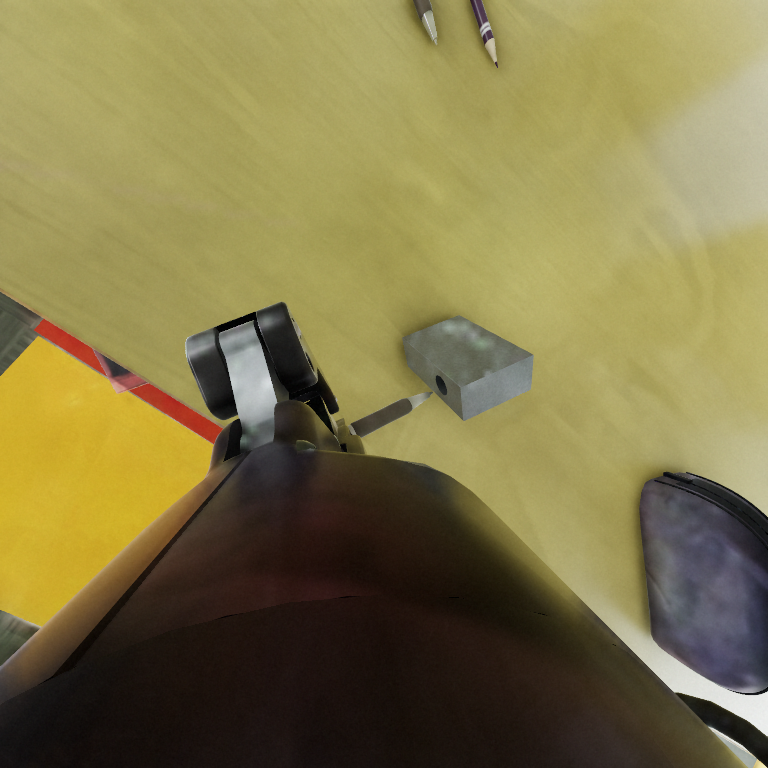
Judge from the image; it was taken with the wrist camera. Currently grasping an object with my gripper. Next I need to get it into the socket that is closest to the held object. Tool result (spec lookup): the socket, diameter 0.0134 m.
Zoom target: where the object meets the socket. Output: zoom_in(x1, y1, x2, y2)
zoom_in(370, 350, 470, 450)
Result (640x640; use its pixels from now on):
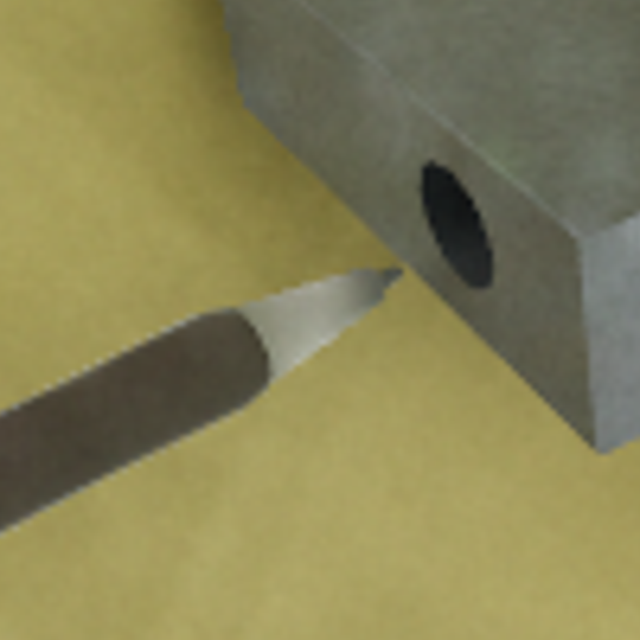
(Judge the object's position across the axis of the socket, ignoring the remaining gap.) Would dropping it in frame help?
No
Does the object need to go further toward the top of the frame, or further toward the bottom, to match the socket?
Further toward the top
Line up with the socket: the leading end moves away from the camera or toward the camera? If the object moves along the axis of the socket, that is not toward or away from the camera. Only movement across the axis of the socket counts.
toward
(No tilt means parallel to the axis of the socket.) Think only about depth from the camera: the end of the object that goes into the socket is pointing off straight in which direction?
Away from the camera
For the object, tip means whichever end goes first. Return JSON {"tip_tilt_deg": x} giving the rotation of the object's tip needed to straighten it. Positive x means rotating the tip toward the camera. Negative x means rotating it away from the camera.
{"tip_tilt_deg": 8.8}
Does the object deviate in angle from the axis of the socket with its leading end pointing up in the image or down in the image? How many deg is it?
up, 2.4 degrees
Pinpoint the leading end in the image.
(399, 271)
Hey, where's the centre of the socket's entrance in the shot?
(456, 226)
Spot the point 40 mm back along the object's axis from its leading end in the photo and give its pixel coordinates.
(56, 443)
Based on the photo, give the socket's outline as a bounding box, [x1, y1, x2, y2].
[420, 161, 494, 290]
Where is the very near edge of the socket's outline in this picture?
(480, 215)
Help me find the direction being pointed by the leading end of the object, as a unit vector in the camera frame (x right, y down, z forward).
[0.85, -0.39, 0.35]
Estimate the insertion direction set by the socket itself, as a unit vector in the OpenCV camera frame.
[0.90, -0.38, 0.20]
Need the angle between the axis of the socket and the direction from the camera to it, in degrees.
69.0 degrees
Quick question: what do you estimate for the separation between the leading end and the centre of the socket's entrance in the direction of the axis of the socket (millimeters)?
4.7 mm
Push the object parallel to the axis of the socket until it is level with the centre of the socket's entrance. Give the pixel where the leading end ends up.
(440, 253)
